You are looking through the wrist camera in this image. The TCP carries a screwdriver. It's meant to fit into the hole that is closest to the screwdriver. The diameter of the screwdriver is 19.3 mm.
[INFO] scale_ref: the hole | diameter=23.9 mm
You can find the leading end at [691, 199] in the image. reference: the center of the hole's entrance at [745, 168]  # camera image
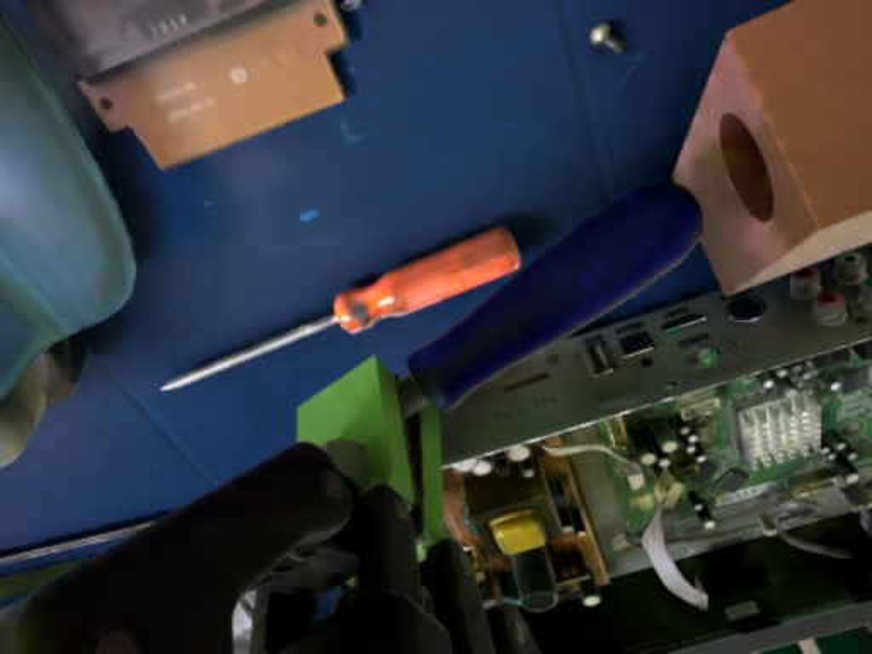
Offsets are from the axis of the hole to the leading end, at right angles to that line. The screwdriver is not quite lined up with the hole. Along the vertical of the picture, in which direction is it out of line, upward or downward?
Downward
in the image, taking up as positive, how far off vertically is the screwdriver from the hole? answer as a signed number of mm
-1.9 mm
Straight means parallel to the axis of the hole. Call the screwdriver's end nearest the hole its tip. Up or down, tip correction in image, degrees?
Down 13°
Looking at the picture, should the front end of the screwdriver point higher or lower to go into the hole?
lower
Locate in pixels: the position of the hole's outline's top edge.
[724, 113]
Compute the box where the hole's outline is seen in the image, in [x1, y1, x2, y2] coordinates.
[719, 112, 773, 222]
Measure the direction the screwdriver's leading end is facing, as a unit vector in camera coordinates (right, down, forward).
[0.81, -0.57, -0.15]
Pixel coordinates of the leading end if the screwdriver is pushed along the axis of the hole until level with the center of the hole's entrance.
[748, 176]
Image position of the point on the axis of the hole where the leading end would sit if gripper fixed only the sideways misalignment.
[688, 191]
